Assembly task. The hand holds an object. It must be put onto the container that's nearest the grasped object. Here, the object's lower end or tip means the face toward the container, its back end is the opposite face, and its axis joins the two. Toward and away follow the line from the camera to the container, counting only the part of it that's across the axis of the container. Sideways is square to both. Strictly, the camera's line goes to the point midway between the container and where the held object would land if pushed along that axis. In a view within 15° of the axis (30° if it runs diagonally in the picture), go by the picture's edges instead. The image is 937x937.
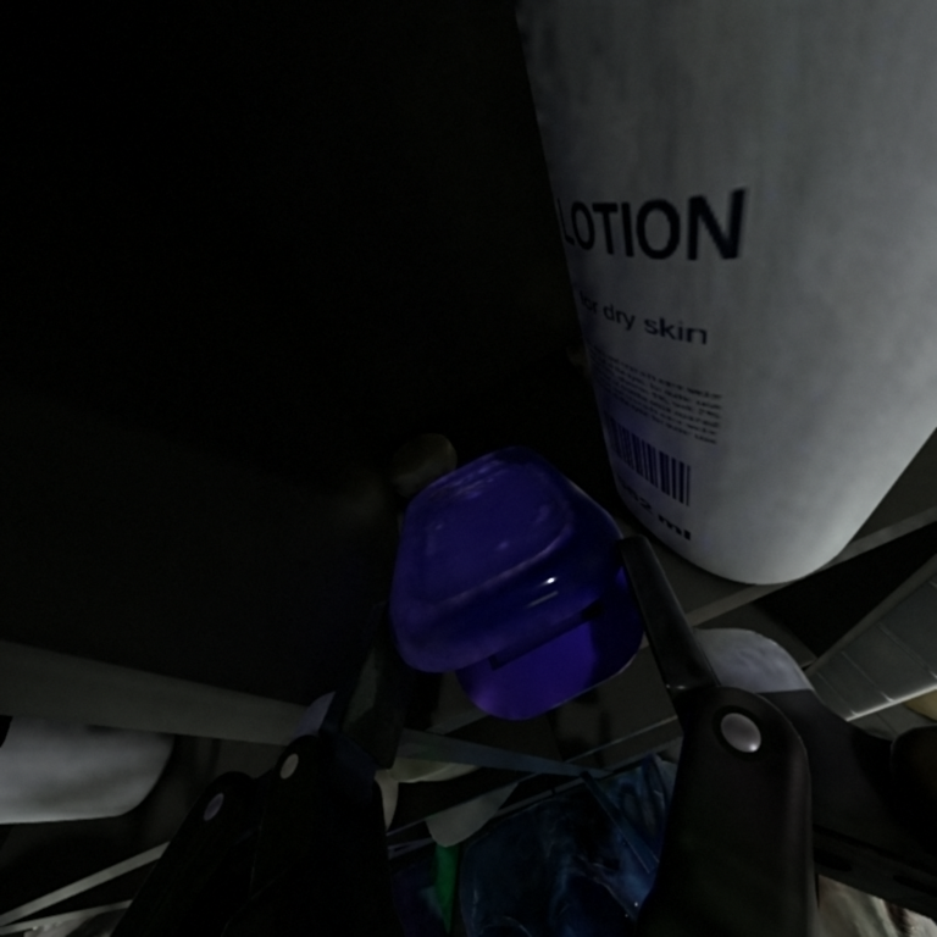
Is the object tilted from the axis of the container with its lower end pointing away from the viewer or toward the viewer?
Toward

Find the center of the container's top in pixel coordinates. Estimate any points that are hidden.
x=507, y=555

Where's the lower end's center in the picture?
x=486, y=528

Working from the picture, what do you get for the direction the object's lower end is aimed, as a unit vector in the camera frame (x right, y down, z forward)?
[0.45, 0.84, 0.31]

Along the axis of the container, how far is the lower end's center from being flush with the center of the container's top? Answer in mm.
24.0 mm

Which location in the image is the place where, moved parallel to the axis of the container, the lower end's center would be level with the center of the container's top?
x=506, y=556
